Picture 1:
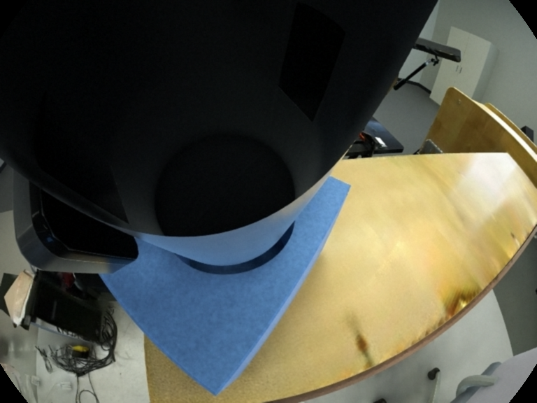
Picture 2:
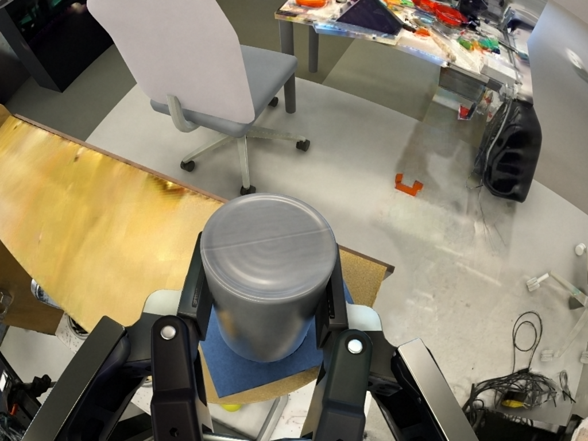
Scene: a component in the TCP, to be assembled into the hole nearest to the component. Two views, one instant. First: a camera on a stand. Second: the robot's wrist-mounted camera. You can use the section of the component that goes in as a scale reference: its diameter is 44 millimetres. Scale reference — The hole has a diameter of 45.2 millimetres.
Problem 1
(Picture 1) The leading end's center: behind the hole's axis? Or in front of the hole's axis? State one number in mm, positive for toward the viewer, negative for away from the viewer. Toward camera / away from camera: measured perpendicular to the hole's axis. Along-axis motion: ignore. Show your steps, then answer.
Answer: Leading end at x=222, y=192, hole at x=227, y=211
Gap along the axis ≈ 9.4 mm
Pushed straight in, it lands at x=226, y=211
Its miss has a component of 0.2 px away from the viewer
Scale that way ≈ 2.34 px/mm
Offset = 0.2 / 2.34 = 0.1 mm
Answer: -0.1
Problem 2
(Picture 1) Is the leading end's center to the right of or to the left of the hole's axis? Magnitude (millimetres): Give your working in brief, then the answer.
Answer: Leading end at x=222, y=192, hole at x=227, y=211
Gap along the axis ≈ 9.4 mm
Pushed straight in, it lands at x=226, y=211
Its miss has a component of 0.7 px to the left
Scale that way ≈ 2.98 px/mm
Offset = 0.7 / 2.98 = 0.2 mm
Answer: Left, 0.2 mm
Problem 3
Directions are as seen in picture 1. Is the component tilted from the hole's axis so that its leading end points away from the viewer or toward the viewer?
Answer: Away
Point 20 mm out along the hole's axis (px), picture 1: x=218, y=165
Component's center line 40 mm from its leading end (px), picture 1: x=194, y=87
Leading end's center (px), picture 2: x=262, y=319
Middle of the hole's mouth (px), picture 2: x=264, y=320
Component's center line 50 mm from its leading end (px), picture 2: x=268, y=262
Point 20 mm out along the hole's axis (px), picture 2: x=259, y=317
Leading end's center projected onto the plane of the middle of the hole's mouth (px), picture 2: x=265, y=320
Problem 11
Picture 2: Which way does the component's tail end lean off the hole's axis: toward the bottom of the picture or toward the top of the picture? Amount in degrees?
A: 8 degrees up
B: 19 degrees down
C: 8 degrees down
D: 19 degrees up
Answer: D
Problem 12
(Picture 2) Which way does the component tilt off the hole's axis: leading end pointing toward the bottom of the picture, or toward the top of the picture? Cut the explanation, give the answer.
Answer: Down
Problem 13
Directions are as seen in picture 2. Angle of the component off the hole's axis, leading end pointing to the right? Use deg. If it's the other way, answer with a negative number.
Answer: -9
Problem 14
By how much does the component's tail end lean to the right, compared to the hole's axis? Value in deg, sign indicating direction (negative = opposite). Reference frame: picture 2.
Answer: 9
